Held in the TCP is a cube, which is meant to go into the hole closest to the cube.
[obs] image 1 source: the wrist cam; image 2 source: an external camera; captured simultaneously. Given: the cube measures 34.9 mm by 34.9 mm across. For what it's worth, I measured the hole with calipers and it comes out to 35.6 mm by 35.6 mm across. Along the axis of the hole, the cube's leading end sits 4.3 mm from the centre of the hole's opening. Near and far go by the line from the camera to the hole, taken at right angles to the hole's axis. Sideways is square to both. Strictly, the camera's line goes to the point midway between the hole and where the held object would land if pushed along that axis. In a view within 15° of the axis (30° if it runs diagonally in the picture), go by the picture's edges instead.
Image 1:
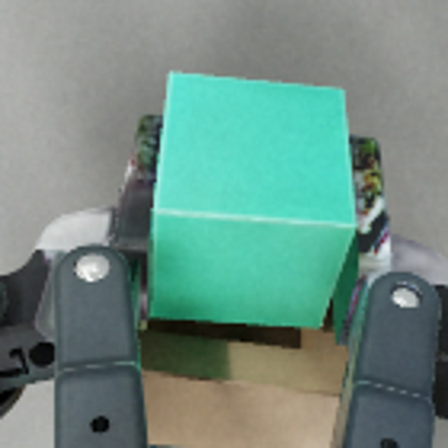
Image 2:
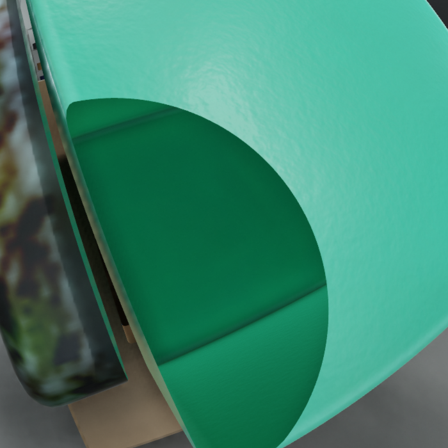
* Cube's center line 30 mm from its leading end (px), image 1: (254, 161)
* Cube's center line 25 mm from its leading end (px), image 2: (287, 131)
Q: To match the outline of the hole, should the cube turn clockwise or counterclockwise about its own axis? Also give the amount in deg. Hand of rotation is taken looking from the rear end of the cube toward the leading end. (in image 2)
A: Clockwise, 4°
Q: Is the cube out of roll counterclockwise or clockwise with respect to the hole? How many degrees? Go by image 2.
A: Counterclockwise, 4°
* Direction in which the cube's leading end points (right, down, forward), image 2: [-0.17, 0.21, 0.96]
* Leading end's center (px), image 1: (237, 253)
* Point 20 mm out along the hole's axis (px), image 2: (251, 167)
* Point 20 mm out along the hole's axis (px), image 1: (244, 209)
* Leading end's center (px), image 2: (213, 208)
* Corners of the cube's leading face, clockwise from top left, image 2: (62, 142), (260, 87), (347, 272), (148, 369)
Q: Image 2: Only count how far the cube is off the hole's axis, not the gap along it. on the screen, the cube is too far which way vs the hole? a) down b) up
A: a
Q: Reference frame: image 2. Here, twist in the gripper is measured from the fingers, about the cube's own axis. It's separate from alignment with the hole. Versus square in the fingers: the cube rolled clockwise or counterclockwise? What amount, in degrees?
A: Counterclockwise, 2°
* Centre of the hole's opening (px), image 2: (202, 200)
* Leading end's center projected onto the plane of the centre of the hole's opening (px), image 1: (235, 266)
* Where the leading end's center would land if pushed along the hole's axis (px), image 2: (205, 213)
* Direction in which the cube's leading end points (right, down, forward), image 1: [-0.13, 0.64, 0.75]
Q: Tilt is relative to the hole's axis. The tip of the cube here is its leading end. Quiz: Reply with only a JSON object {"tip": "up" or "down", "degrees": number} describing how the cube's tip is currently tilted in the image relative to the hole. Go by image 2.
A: {"tip": "down", "degrees": 6}
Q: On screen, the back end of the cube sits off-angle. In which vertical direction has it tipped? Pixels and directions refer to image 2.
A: Up
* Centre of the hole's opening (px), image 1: (234, 273)
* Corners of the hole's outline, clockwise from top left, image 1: (164, 205), (314, 225), (313, 351), (138, 329)
